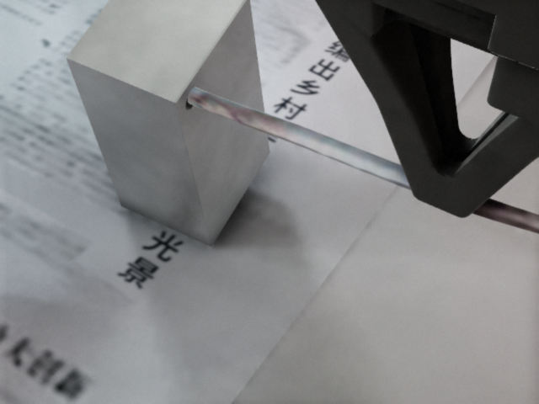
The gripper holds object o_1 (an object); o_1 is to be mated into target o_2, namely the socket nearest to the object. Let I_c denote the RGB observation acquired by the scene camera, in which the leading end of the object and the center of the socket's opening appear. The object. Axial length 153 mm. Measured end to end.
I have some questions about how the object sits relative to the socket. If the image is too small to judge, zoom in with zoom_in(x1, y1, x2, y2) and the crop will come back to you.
zoom_in(160, 40, 270, 150)
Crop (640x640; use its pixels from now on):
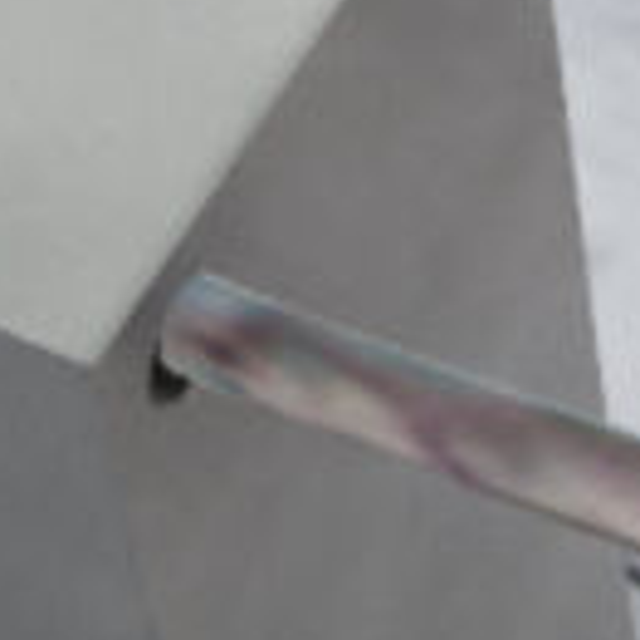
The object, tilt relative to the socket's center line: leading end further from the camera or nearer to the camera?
Further
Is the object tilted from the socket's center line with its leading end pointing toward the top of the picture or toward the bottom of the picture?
Down
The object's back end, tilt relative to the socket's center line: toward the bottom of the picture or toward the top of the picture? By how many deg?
2° up
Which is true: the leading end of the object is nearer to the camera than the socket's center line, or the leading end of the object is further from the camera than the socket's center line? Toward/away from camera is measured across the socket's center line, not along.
Nearer
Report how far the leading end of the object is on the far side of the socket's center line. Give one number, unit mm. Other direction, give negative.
-4
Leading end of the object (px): (185, 322)
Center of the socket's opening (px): (181, 349)
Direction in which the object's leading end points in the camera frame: [-0.87, -0.34, 0.34]
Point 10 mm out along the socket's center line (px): (364, 425)
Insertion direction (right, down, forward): [-0.88, -0.38, 0.29]
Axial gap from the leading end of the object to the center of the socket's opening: 1 mm
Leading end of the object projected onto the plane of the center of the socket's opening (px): (161, 312)
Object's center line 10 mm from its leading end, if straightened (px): (371, 398)
